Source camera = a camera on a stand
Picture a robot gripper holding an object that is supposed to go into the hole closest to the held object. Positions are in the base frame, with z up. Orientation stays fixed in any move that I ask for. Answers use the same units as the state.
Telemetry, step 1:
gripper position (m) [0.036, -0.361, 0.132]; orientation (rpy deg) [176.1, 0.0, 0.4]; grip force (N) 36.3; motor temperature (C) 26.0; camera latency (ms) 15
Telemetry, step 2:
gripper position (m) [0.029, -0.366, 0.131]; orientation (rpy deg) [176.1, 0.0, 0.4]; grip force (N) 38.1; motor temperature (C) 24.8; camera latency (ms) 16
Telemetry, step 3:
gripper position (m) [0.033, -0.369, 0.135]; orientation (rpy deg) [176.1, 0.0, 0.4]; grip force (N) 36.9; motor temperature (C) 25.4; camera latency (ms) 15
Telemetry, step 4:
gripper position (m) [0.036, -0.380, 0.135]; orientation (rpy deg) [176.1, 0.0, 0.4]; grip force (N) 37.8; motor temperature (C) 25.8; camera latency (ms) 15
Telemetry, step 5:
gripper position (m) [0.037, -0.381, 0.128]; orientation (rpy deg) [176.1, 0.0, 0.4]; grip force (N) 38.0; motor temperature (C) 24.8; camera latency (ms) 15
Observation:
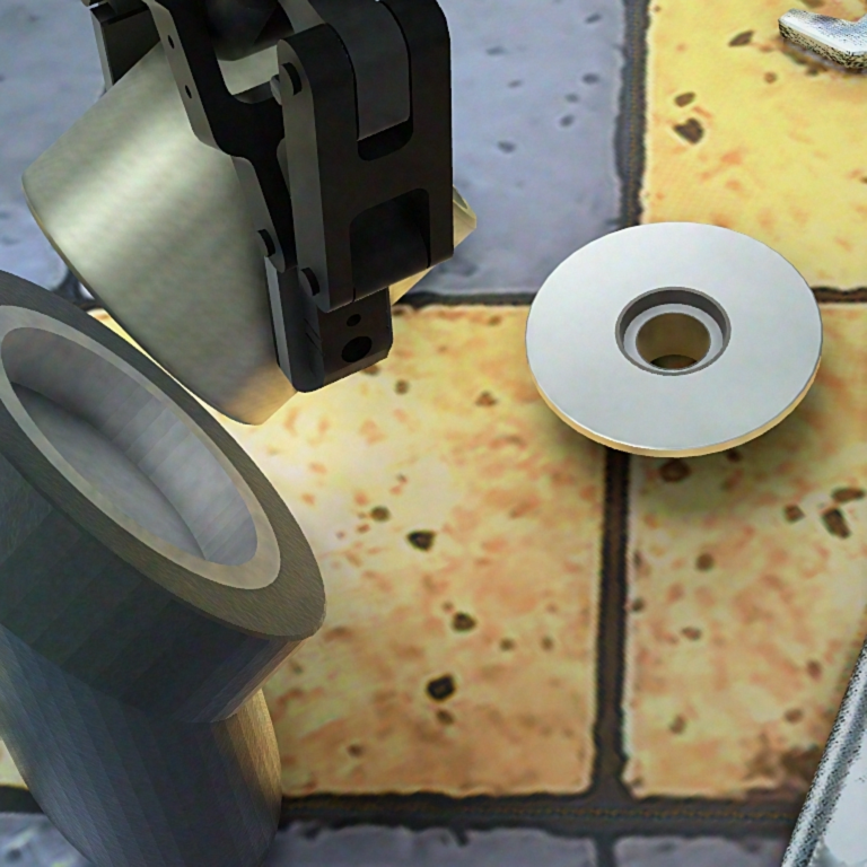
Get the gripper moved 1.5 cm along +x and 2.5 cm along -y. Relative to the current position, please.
[0.015, -0.025, 0.000]
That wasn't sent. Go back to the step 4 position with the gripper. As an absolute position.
[0.036, -0.380, 0.135]
